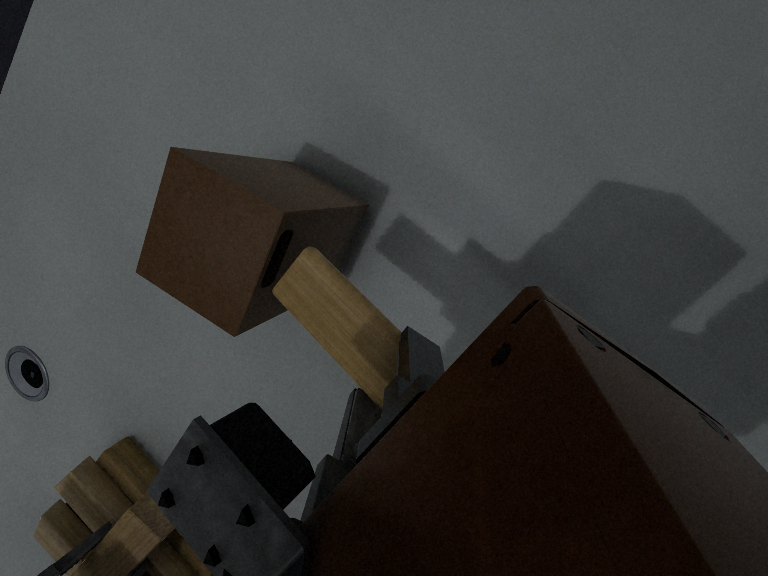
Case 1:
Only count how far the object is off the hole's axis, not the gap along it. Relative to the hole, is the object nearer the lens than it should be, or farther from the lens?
Nearer
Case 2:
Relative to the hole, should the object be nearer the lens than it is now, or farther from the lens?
Farther
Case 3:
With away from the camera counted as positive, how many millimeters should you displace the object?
2.8 mm
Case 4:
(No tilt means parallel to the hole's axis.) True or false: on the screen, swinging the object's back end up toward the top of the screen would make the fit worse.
False
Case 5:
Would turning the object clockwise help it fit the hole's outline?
No.
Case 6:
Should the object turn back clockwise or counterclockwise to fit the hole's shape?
counterclockwise
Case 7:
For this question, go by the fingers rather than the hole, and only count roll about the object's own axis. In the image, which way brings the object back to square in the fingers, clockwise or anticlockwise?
anticlockwise
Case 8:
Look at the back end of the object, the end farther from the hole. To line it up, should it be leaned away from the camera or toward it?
Away
